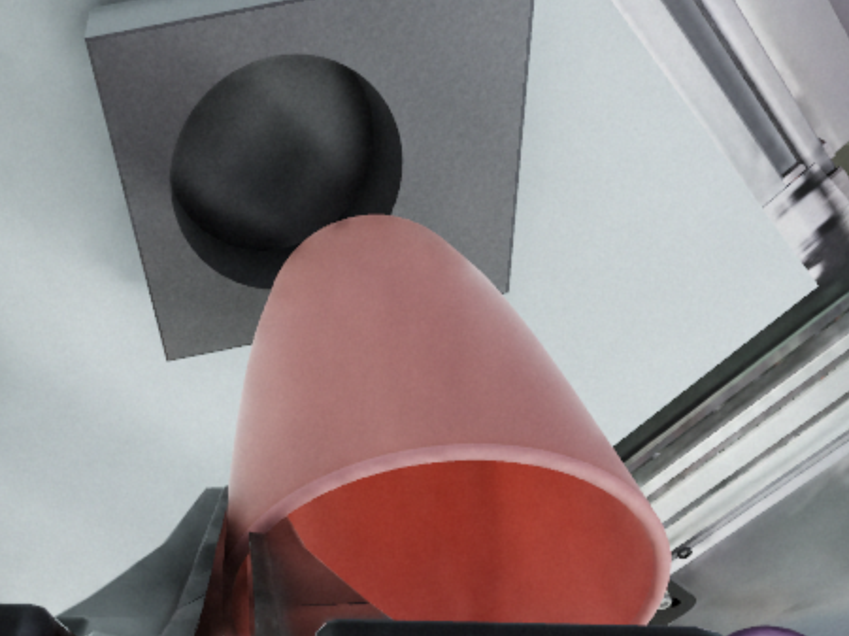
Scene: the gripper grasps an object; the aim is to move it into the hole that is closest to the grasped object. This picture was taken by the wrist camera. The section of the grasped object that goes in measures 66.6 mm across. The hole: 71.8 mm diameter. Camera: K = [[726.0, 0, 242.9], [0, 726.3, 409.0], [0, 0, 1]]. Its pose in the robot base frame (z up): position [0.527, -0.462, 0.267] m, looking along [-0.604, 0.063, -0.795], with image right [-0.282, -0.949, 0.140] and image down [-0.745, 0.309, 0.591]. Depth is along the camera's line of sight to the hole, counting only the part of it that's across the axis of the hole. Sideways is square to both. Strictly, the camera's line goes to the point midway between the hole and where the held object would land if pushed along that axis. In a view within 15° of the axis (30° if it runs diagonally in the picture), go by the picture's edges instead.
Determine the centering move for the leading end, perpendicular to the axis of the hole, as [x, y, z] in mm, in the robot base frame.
[26.9, 9.8, 0.0]
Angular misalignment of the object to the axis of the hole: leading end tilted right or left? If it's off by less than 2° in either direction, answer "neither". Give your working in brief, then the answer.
Leading end at (365, 299)
50 mm back along its center line: (390, 410)
If it were straight, that would be at (423, 400)
The difference has a component of 34.2 px left
At about 4.34 px/mm, that's 34.2 / 4.34 = 7.9 mm
Its tail end leans asin(7.9 / 50) = 9° that way, so its leading end points right
Answer: right
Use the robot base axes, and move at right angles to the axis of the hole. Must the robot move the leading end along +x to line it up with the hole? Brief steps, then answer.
Move right ≈ -2.9 mm, along [0.24, -0.97, 0.00]
Move farther from the camera ≈ -28.5 mm, along [-0.97, -0.24, 0.00]
x: -2.9 × 0.24 + -28.5 × -0.97 = 26.9 mm
Answer: yes
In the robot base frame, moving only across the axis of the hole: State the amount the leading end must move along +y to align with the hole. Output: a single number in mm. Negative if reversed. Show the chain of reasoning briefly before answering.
Move right ≈ -2.9 mm, along [0.24, -0.97, 0.00]
Move farther from the camera ≈ -28.5 mm, along [-0.97, -0.24, 0.00]
y: -2.9 × -0.97 + -28.5 × -0.24 = 9.7 mm
Answer: 9.7
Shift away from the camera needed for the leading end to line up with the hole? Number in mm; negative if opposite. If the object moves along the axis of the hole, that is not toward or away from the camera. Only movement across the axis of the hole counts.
-28.5
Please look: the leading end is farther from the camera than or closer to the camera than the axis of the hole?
farther
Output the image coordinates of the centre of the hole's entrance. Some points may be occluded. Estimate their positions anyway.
(287, 183)
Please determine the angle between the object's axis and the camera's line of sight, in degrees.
32°
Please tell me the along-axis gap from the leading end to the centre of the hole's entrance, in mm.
34.0 mm
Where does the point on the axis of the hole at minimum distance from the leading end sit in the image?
(311, 226)
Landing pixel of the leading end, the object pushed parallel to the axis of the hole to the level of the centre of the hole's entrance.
(336, 250)
